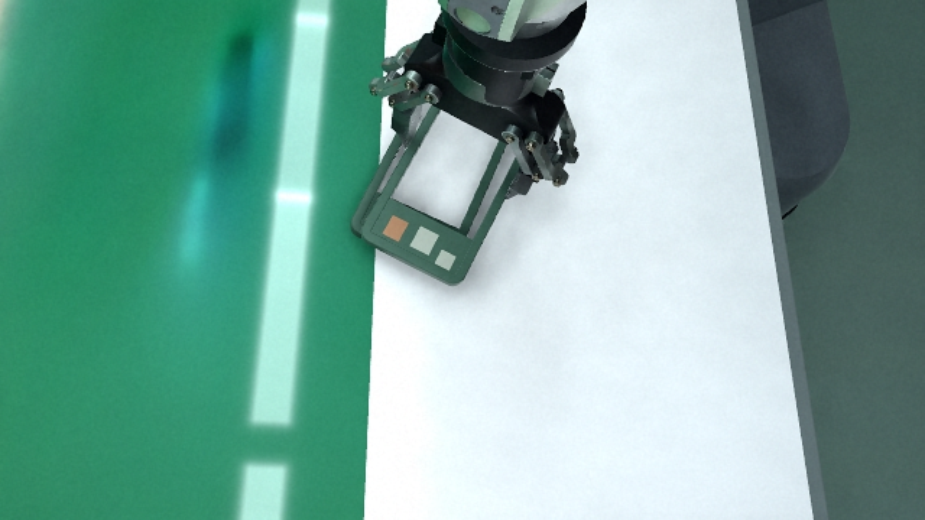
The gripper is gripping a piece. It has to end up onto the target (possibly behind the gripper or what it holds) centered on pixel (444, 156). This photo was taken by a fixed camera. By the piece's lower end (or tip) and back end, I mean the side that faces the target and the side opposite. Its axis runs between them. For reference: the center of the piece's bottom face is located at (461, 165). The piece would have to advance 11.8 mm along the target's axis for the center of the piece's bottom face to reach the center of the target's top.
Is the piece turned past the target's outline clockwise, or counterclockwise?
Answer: clockwise

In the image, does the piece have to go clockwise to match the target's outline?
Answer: No.

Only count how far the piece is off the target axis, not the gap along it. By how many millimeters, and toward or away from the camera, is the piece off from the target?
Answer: 9.3 mm toward the camera.

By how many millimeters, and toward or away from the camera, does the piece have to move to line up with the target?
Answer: 9.3 mm away from the camera.

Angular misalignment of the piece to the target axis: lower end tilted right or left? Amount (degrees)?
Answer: right, 2 degrees

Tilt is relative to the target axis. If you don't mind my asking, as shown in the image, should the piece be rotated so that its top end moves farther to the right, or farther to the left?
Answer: Its top end should move 2° farther to the right.

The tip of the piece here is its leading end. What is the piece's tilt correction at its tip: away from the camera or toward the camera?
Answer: The tip needs 7° toward the camera.

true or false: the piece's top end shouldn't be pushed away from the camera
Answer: false

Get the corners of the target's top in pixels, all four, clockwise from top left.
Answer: (438, 51), (530, 93), (451, 274), (346, 227)

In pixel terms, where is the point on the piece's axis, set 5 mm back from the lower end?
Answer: (461, 162)

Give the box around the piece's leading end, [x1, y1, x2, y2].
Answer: [356, 51, 556, 290]

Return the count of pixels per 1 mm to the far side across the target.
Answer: 1.2

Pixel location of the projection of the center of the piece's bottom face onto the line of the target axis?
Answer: (447, 148)

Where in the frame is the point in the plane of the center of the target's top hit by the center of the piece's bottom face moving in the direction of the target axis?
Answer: (457, 173)
